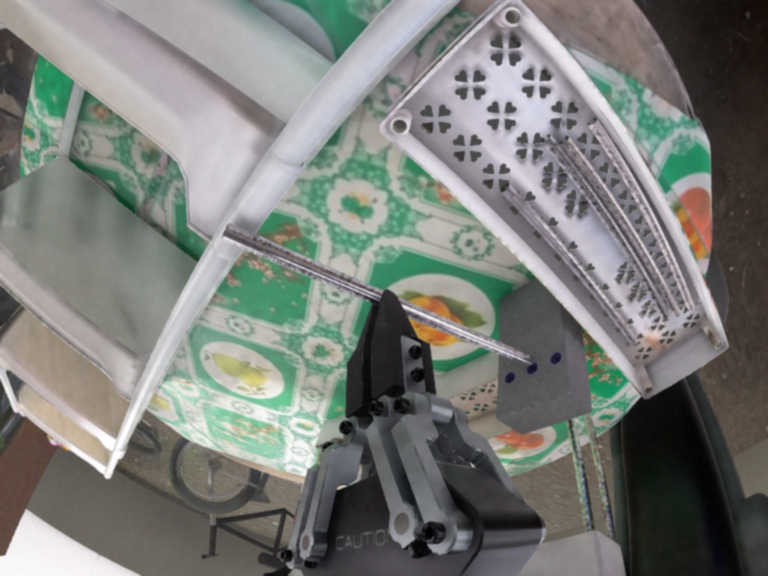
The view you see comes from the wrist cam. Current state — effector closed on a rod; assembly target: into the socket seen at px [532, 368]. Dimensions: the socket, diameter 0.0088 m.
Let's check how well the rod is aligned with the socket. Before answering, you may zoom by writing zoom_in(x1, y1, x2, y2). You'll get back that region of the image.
zoom_in(480, 320, 580, 420)
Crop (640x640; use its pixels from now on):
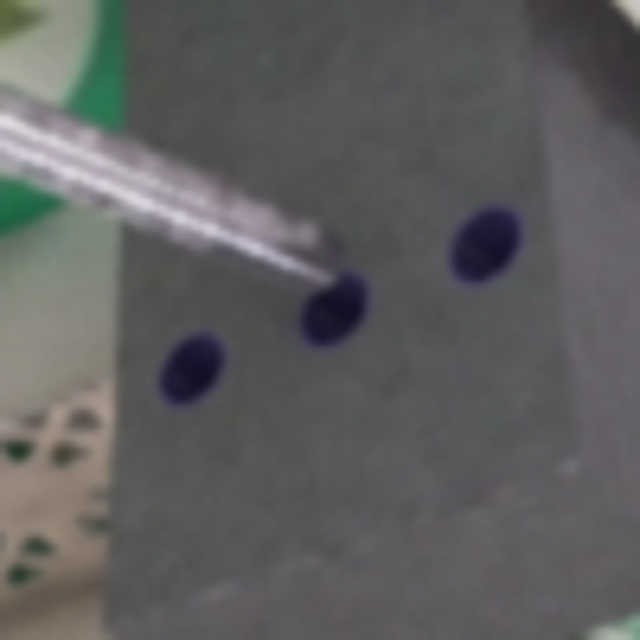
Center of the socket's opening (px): (334, 310)
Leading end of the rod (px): (315, 259)
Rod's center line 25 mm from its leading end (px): (178, 202)
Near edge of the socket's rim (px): (355, 328)
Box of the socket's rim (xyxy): [302, 274, 367, 346]
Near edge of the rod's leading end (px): (338, 276)
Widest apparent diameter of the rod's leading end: 72 px
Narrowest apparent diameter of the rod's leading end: 56 px
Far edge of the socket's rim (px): (313, 292)
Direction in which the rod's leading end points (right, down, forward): [0.79, 0.35, 0.49]
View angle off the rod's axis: 36°
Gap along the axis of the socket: 16.5 mm
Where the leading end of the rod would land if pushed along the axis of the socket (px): (397, 327)
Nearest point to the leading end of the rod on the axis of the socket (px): (251, 242)
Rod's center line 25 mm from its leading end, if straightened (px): (176, 143)

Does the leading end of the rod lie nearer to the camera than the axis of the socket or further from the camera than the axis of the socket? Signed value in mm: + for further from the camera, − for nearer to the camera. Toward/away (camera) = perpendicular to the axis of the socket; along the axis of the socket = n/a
-9.5

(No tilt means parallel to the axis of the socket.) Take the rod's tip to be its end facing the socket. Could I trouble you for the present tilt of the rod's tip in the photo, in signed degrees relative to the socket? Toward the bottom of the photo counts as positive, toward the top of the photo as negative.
-10°

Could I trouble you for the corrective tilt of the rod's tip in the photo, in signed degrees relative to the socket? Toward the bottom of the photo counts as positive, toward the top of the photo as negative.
+10°

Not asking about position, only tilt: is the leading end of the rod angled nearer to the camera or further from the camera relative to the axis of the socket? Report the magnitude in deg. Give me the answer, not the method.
12° further

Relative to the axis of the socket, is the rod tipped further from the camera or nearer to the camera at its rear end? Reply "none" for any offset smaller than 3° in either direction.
Nearer
